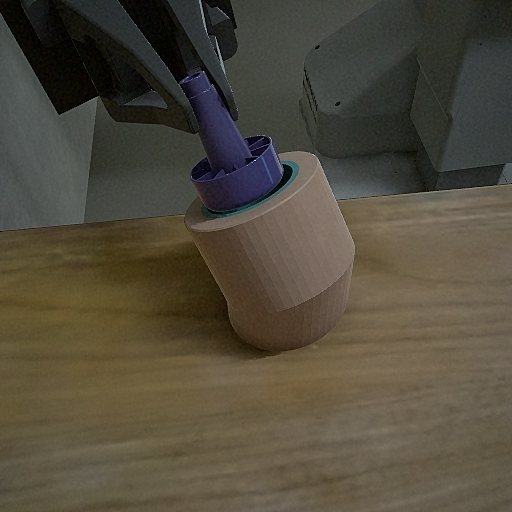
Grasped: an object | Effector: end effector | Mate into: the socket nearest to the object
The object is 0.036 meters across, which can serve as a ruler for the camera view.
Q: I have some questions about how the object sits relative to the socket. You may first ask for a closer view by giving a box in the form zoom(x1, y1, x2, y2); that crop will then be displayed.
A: zoom(100, 20, 360, 280)
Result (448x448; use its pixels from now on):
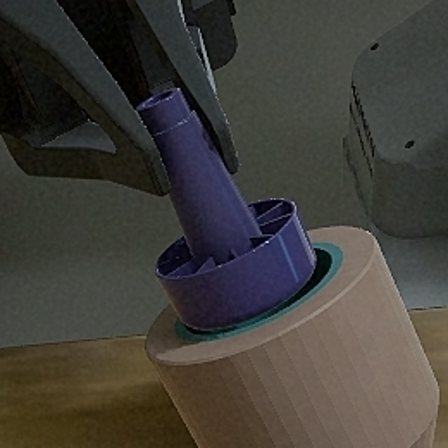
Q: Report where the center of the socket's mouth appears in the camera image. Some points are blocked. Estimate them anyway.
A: x=257, y=290
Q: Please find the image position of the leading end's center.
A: x=251, y=293
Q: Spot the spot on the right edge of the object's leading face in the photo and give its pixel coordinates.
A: x=316, y=262
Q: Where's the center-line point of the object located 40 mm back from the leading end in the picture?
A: x=177, y=140
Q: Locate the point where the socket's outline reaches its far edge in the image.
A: x=246, y=267
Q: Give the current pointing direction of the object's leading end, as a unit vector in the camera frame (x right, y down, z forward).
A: [0.40, 0.80, 0.44]
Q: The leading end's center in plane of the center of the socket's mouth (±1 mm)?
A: Yes
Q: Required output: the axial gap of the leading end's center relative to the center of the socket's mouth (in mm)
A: 0.7 mm
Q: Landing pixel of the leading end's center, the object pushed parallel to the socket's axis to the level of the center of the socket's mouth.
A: x=252, y=296
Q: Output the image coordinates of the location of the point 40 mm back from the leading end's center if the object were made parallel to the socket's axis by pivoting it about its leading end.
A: x=175, y=140
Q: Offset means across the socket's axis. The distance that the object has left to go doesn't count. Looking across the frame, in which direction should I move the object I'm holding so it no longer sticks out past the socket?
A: To the right.
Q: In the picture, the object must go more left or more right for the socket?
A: More right
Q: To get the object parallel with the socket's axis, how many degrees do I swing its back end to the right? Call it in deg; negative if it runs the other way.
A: -1
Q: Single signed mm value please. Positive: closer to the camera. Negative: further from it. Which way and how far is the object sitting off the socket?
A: 2.2
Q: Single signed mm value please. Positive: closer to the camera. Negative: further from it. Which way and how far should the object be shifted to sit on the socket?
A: -2.2
